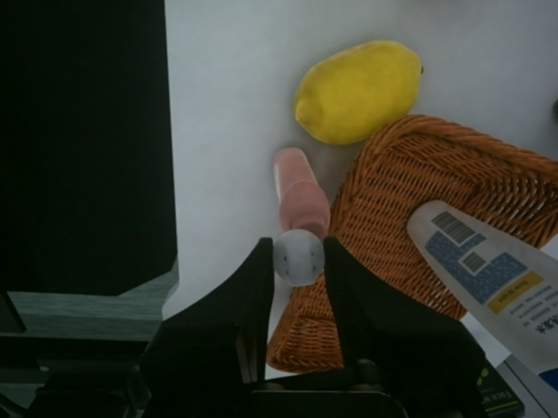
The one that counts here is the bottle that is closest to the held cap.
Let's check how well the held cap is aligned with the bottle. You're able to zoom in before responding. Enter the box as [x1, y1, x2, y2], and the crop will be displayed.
[240, 200, 360, 320]
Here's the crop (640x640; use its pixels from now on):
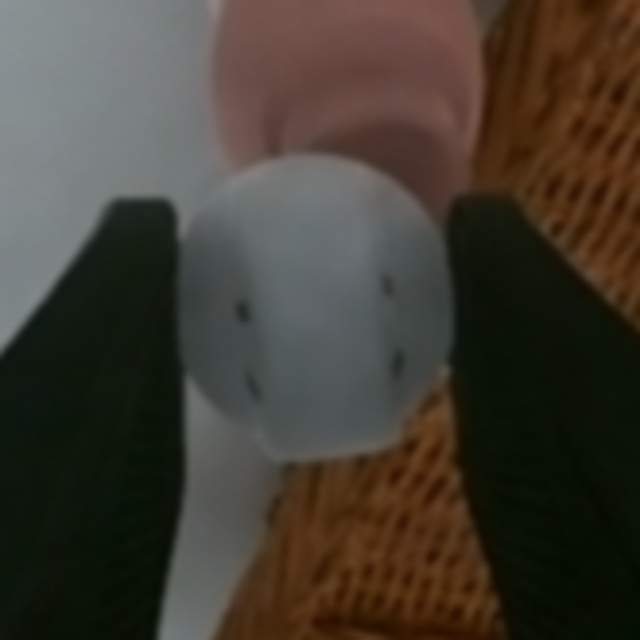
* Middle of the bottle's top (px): (382, 185)
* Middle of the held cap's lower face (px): (309, 290)
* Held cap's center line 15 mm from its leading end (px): (320, 339)
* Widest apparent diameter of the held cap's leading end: 279 px
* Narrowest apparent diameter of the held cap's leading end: 271 px
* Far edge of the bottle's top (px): (398, 254)
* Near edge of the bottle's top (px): (364, 111)
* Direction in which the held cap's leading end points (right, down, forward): [0.01, -0.09, 1.00]
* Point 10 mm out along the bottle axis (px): (401, 245)
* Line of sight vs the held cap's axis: 17°
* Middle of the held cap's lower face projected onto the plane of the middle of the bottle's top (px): (298, 238)
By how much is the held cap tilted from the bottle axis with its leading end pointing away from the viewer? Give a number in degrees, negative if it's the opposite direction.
24
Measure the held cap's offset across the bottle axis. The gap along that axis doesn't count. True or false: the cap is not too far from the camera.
False
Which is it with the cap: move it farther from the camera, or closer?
Move it closer to the camera, 4.2 mm.
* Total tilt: 24°
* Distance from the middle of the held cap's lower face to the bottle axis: 10.8 mm
